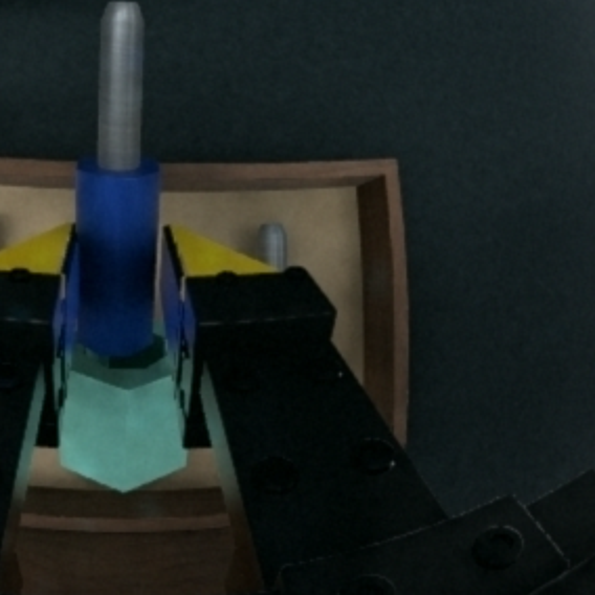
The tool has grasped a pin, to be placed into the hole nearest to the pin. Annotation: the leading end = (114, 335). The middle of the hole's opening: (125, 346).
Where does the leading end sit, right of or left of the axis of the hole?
left
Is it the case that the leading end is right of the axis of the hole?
no
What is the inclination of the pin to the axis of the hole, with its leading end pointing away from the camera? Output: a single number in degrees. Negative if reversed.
3
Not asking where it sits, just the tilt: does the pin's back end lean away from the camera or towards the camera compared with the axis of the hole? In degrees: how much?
towards, 3°
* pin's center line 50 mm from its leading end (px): (119, 142)
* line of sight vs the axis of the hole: 56°
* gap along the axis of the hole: 3 mm
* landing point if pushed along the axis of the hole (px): (114, 345)
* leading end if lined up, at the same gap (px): (126, 337)
